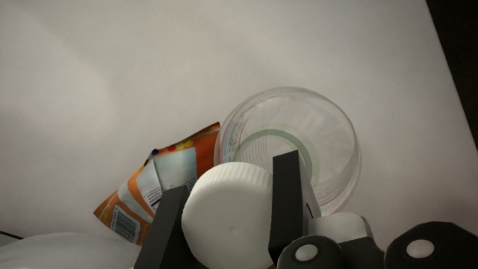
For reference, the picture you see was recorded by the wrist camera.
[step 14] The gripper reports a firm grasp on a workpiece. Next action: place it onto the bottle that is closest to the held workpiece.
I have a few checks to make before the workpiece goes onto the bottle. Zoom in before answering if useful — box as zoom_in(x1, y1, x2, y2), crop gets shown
zoom_in(130, 39, 360, 269)
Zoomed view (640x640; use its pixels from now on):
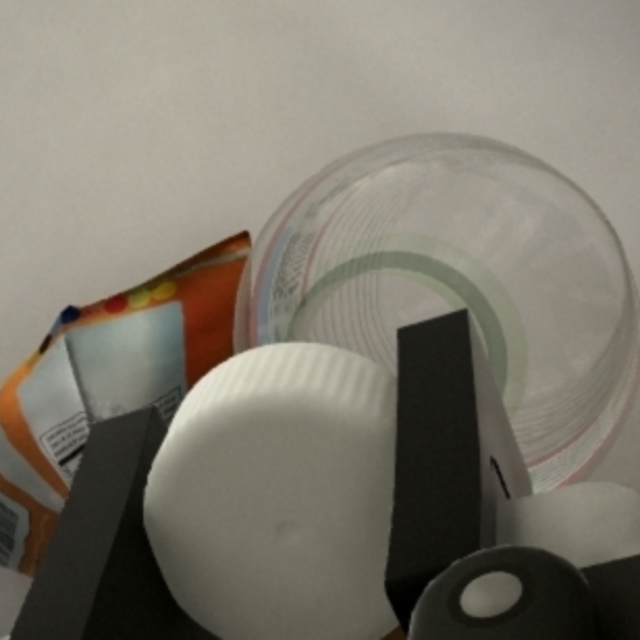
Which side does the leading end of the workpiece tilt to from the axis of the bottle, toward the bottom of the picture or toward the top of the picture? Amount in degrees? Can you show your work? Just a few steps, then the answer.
Leading end at (304, 476)
10 mm back along its center line: (290, 526)
If it were straight, that would be at (278, 498)
The difference has a component of 28.6 px toward the bottom of the picture
At about 11.15 px/mm, that's 28.6 / 11.15 = 2.6 mm
Its back end leans asin(2.6 / 10) = 15° that way, so its leading end points toward the top of the picture
=> up, 15°
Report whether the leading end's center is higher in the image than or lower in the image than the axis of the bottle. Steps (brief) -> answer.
Leading end at (304, 476), bottle at (392, 364)
Gap along the axis ≈ 38.4 mm
Pushed straight on, it lands at (373, 416)
Its miss has a component of 53.2 px toward the bottom of the picture
Scale that way ≈ 7.93 px/mm
Offset = 53.2 / 7.93 = 6.7 mm
=> lower
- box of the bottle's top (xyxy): [283, 251, 507, 476]
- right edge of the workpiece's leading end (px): (447, 476)
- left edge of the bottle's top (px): (282, 361)
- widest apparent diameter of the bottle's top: 228 px
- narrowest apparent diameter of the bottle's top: 218 px
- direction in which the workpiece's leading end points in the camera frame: [0.13, -0.29, 0.95]
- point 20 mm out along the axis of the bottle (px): (364, 384)
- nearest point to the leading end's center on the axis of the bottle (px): (329, 408)
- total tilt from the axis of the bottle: 16°
